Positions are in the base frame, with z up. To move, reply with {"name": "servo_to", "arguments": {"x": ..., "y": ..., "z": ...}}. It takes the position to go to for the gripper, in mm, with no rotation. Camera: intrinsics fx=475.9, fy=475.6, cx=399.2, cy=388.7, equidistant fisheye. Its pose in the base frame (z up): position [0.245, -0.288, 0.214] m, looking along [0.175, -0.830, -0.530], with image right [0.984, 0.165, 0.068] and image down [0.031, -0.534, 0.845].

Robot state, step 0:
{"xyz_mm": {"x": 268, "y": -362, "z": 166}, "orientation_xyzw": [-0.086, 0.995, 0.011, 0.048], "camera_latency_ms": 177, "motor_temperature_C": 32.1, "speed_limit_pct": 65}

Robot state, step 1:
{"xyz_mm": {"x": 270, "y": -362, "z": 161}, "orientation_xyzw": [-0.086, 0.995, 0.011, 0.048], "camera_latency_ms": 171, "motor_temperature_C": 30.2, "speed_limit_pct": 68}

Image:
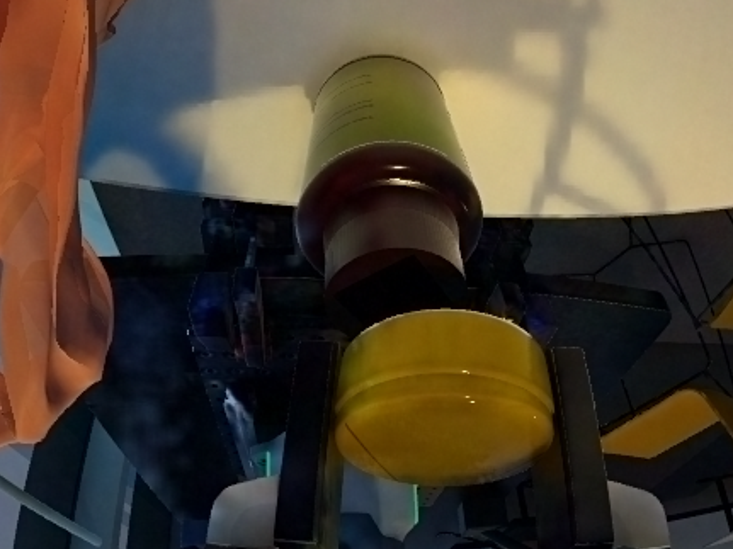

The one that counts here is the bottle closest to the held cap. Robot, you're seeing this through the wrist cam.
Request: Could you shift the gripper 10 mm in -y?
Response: {"name": "servo_to", "arguments": {"x": 270, "y": -372, "z": 161}}
